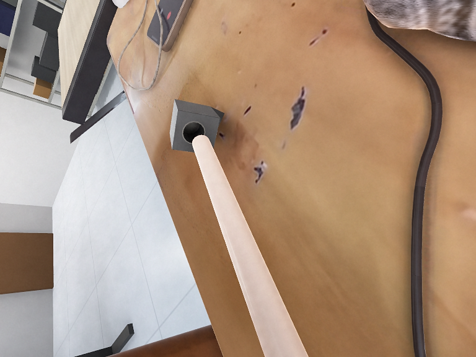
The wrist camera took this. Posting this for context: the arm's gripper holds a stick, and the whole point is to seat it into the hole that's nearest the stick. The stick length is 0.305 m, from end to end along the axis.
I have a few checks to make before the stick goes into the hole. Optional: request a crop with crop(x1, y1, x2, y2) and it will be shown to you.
crop(150, 100, 250, 200)
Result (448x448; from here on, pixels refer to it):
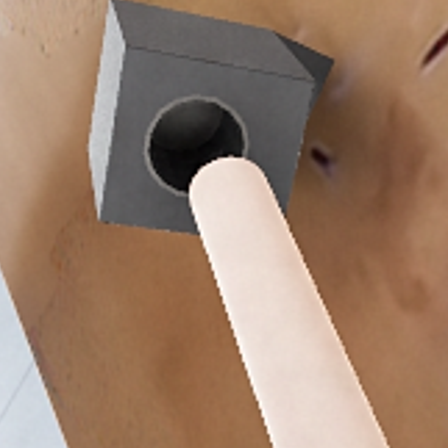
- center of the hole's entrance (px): (196, 147)
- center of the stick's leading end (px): (228, 191)
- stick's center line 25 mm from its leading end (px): (271, 289)
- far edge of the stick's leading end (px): (241, 223)
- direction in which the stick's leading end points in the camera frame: [-0.32, -0.58, 0.75]
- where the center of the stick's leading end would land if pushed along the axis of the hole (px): (212, 157)

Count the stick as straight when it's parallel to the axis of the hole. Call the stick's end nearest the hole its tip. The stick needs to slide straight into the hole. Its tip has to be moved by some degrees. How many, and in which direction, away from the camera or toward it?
9 degrees, away from the camera.

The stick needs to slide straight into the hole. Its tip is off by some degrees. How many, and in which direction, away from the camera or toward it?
9 degrees, toward the camera.

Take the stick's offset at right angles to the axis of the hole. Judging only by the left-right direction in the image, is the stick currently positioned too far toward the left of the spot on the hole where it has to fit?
No

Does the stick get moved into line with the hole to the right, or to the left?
left

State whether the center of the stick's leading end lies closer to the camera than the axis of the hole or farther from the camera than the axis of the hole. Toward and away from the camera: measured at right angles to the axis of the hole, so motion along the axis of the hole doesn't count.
farther

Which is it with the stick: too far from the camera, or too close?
Too far from the camera, 2.2 mm.
